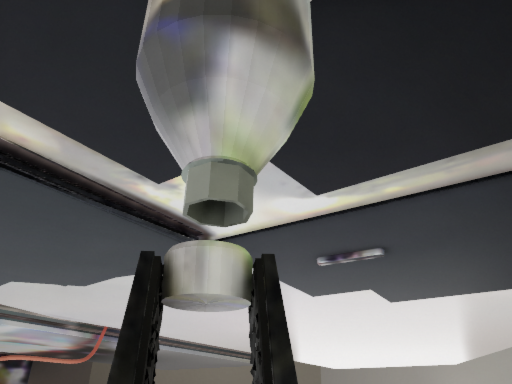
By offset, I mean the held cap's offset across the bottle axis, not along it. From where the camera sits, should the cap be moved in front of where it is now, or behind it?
in front
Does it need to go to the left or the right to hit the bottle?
right
